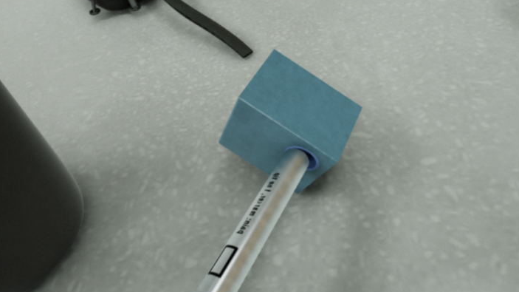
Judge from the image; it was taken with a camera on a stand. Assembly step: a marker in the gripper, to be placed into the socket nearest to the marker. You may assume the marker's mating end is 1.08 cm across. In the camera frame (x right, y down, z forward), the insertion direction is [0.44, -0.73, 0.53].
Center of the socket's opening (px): (301, 158)
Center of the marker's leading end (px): (297, 156)
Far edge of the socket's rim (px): (297, 165)
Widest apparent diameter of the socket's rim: 31 px
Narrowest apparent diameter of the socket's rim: 17 px
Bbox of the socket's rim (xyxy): [287, 148, 316, 168]
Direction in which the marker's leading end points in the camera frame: [0.45, -0.65, 0.62]
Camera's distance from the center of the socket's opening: 14.7 cm
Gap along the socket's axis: 1.9 mm
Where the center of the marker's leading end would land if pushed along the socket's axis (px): (299, 153)
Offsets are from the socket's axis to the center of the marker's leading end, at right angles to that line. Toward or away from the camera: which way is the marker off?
Toward the camera
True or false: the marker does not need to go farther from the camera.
False
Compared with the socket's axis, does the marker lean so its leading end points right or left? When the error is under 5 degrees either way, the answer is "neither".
neither
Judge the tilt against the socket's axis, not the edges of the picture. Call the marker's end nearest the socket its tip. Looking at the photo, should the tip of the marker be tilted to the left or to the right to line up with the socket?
To the left.
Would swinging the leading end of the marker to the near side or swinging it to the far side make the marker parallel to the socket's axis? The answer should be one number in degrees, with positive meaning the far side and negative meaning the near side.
-7
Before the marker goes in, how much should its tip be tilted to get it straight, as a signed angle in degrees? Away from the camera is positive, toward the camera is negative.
-7°
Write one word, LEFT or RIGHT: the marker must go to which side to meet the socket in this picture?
RIGHT
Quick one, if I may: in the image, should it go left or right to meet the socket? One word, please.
right
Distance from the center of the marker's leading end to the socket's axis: 3.2 mm
